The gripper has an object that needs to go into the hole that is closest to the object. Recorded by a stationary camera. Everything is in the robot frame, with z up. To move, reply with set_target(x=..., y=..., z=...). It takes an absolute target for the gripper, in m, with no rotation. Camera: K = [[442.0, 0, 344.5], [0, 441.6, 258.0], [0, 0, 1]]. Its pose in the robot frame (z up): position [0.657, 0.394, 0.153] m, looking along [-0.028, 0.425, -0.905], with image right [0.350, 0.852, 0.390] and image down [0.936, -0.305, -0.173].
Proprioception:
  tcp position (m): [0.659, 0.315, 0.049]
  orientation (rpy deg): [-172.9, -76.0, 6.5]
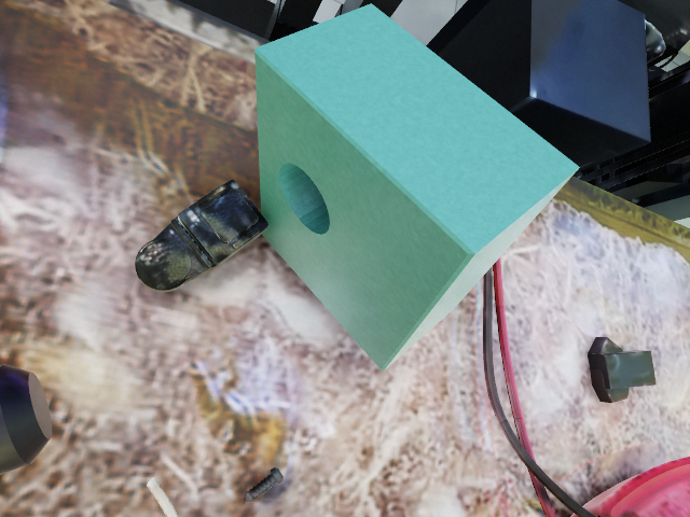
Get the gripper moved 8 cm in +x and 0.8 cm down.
set_target(x=0.739, y=0.315, z=0.041)
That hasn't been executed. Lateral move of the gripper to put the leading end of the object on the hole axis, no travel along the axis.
set_target(x=0.651, y=0.313, z=0.047)
